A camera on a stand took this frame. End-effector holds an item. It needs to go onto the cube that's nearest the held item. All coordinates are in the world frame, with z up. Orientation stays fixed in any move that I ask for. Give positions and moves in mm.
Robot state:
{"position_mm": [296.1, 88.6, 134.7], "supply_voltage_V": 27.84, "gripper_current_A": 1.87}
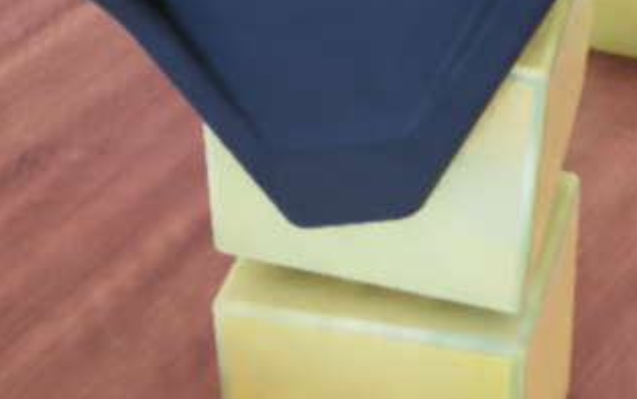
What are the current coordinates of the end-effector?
[296.1, 88.6, 134.7]
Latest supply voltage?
27.84 V
